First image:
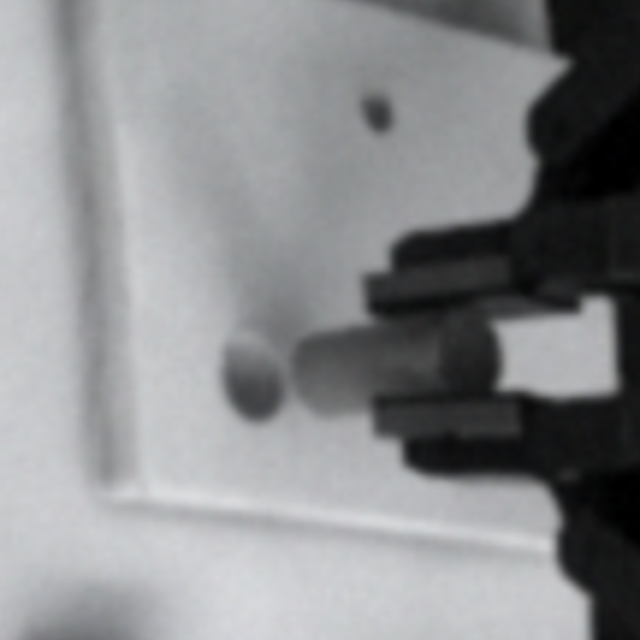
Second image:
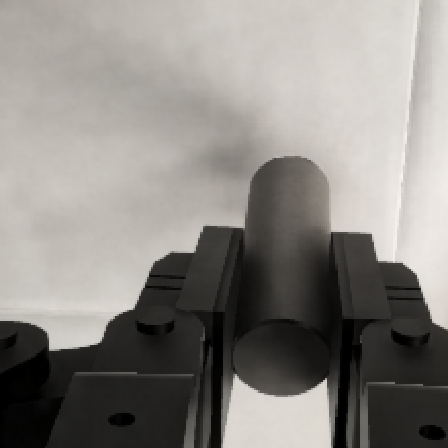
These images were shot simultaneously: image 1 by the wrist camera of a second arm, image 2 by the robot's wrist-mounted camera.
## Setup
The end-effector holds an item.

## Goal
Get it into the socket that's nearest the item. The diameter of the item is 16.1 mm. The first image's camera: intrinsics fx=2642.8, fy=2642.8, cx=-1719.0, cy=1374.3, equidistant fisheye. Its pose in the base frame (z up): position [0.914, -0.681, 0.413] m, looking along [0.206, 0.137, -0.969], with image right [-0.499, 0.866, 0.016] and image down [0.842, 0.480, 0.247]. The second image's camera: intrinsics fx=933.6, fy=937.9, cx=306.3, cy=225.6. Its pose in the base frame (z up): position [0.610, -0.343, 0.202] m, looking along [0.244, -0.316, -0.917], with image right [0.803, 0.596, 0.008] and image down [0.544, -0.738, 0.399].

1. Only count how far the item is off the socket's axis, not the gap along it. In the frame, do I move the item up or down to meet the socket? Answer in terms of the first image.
up
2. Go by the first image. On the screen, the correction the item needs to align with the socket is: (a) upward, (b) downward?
(a) upward
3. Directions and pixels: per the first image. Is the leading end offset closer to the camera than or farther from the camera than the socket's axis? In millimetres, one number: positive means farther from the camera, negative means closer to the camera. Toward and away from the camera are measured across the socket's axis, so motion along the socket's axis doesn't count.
+6.1
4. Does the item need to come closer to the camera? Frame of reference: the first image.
Yes.
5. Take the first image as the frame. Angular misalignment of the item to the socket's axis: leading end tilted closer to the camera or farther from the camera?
Farther
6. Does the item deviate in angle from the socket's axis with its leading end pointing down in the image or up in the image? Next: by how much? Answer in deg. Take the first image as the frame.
Down, 2.3°
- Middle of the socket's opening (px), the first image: (253, 377)
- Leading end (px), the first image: (323, 376)
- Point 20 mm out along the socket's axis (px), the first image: (322, 371)
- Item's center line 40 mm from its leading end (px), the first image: (441, 357)
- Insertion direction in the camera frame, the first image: [-0.02, -0.25, 0.97]
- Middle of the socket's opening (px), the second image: (289, 193)
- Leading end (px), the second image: (289, 190)
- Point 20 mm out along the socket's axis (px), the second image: (288, 231)
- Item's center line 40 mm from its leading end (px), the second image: (283, 321)
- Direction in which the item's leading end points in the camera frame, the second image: [0.01, -0.56, 0.83]
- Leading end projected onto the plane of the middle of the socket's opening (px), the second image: (290, 166)
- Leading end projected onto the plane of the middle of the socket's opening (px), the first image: (275, 380)
